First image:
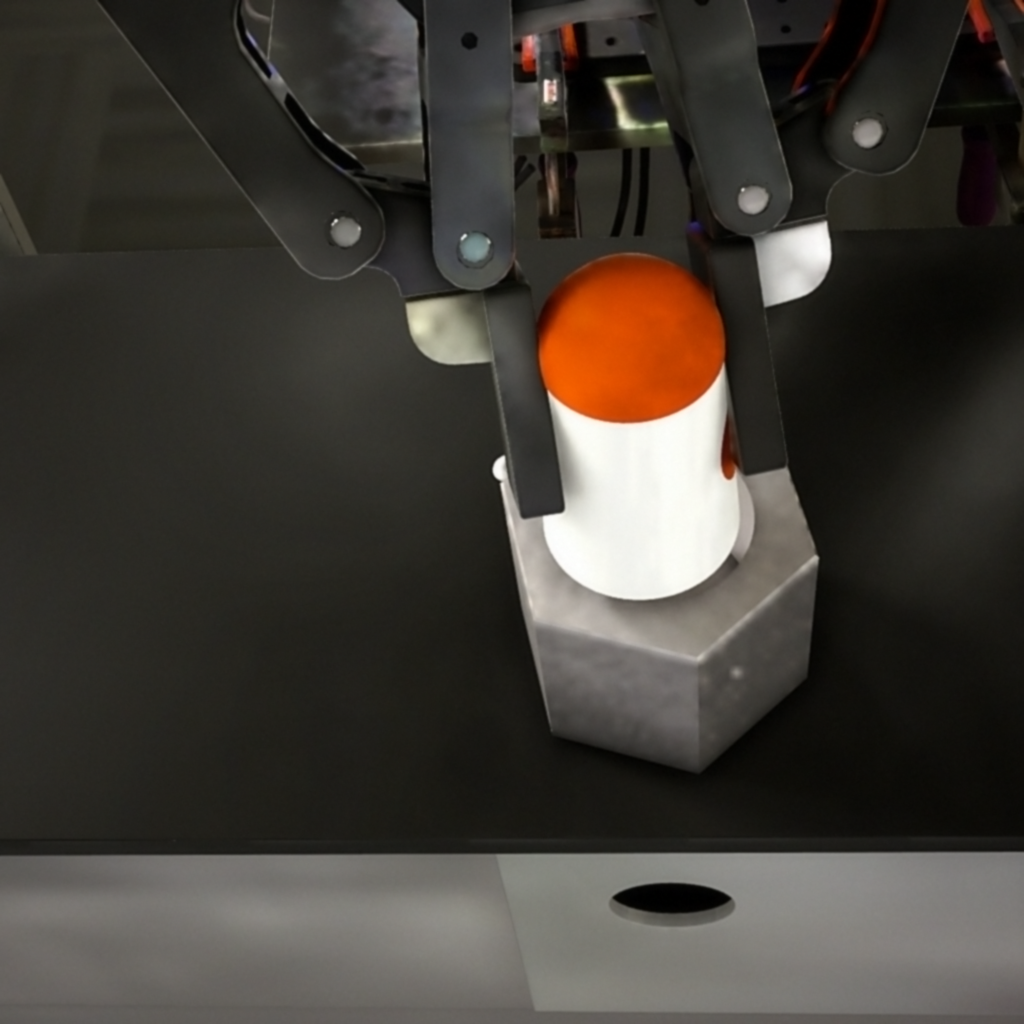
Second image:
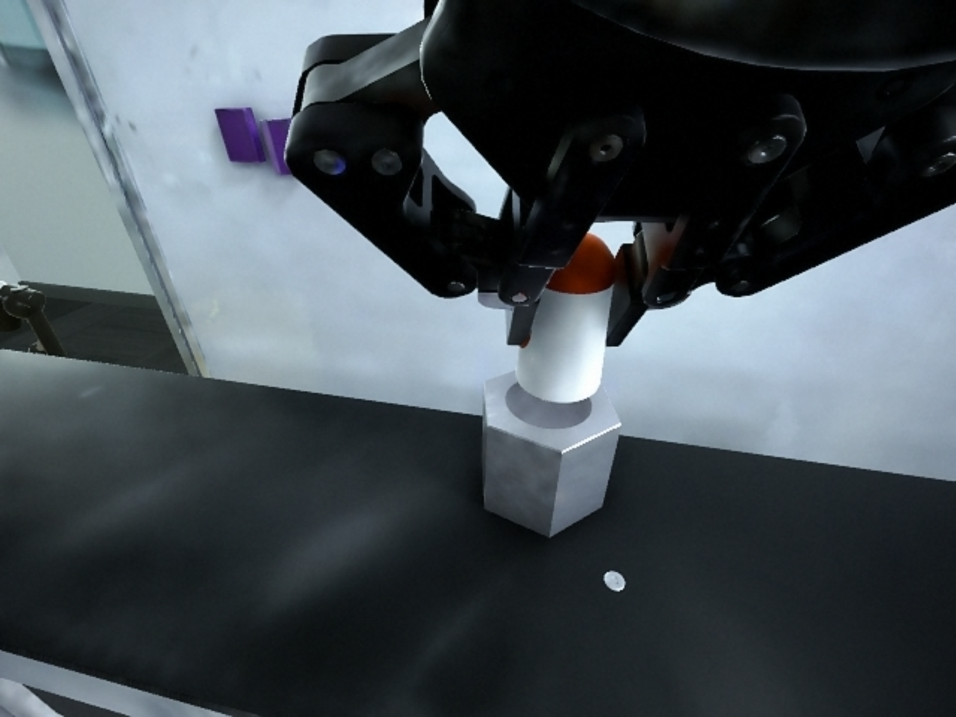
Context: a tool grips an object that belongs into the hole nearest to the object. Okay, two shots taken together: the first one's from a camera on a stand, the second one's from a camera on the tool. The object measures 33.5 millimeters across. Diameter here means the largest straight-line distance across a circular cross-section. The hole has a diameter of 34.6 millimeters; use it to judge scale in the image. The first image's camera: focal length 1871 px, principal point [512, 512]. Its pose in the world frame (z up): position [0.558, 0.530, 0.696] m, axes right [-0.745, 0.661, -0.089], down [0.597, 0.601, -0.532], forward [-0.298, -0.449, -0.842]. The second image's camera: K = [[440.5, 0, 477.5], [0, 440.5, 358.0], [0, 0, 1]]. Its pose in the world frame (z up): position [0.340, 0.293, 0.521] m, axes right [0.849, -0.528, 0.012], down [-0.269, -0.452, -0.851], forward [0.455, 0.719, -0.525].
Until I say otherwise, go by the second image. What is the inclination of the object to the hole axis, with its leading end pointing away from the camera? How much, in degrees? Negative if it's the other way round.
4
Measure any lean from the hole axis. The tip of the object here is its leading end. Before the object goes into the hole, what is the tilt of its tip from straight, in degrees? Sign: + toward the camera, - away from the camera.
-4°
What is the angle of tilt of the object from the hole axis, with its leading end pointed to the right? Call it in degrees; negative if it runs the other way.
-1
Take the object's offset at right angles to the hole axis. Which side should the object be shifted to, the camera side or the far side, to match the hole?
The camera side, 6 mm.
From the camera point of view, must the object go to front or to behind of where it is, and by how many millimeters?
To front, 6 mm
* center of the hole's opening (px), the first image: [656, 517]
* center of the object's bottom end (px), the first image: [641, 521]
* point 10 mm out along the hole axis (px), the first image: [654, 487]
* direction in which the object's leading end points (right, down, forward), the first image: [0.10, 0.59, 0.80]
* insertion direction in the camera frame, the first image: [0.09, 0.53, 0.84]
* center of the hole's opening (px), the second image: [548, 400]
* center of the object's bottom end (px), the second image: [557, 376]
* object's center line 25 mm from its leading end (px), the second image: [564, 323]
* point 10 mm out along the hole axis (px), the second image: [550, 380]
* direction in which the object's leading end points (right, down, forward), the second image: [-0.01, 0.81, 0.59]
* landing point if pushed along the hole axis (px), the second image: [554, 393]
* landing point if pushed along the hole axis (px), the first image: [642, 546]
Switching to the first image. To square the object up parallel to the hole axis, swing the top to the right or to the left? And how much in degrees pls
0°
